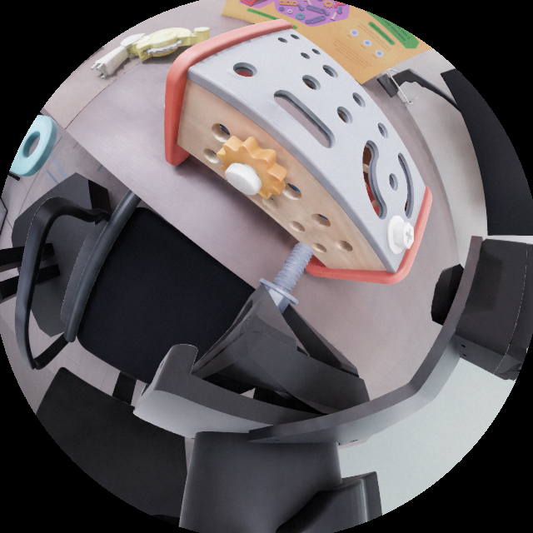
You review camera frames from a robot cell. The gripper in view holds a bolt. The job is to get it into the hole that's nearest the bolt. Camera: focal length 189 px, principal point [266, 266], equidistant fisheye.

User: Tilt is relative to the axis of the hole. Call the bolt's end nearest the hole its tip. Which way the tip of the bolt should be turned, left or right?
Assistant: It should be turned to the left.

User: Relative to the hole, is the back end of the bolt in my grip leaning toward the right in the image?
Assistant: No

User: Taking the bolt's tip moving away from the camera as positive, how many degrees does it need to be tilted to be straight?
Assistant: 4°

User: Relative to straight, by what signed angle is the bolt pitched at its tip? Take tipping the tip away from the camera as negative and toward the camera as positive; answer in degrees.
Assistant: +4°

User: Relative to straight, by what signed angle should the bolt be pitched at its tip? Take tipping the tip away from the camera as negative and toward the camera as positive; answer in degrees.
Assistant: -4°
